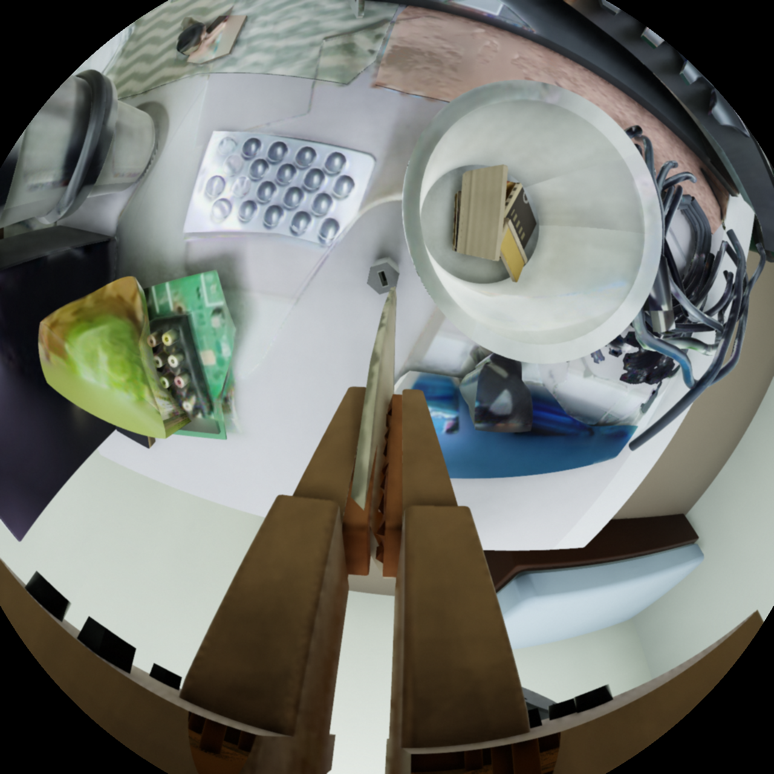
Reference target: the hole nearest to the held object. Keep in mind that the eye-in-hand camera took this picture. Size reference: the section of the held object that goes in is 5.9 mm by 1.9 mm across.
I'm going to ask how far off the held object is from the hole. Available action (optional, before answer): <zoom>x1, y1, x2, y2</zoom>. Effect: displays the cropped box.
<zoom>340, 230, 440, 330</zoom>
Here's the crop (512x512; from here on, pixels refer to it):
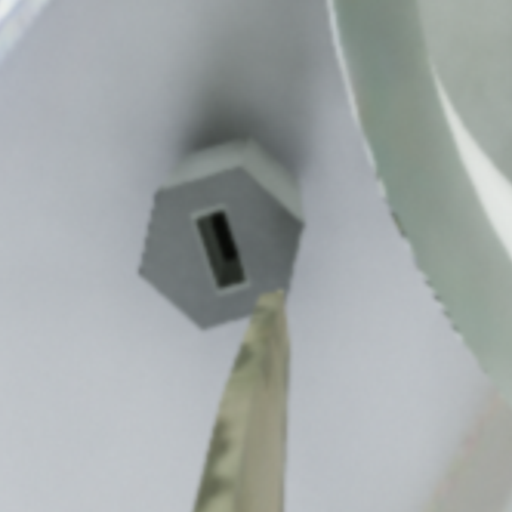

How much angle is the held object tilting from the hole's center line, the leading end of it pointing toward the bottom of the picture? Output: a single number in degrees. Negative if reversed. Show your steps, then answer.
Leading end at (272, 299)
30 mm back along its center line: (259, 435)
If it were straight, that would be at (269, 379)
The difference has a component of 57.3 px toward the bottom of the picture
At about 14.82 px/mm, that's 57.3 / 14.82 = 3.9 mm
Its rear end leans asin(3.9 / 30) = 7° that way, so its leading end points toward the top of the picture
=> -7

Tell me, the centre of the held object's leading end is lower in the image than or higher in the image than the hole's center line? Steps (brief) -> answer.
Leading end at (272, 299), hole at (220, 249)
Gap along the axis ≈ 7.7 mm
Pushed straight in, it lands at (273, 283)
Its miss has a component of 33.7 px toward the bottom of the picture
Scale that way ≈ 11.15 px/mm
Offset = 33.7 / 11.15 = 3.0 mm
=> Lower

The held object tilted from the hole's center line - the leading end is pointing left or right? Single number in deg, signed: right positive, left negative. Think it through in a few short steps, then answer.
Leading end at (272, 299)
30 mm back along its center line: (259, 435)
If it were straight, that would be at (269, 379)
The difference has a component of 9.8 px left
At about 15.44 px/mm, that's 9.8 / 15.44 = 0.6 mm
Its rear end leans asin(0.6 / 30) = 1° that way, so its leading end points right
=> 1

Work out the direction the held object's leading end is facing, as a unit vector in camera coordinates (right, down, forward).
[0.05, -0.59, 0.81]

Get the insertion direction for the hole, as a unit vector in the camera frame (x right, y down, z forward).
[0.03, -0.48, 0.88]
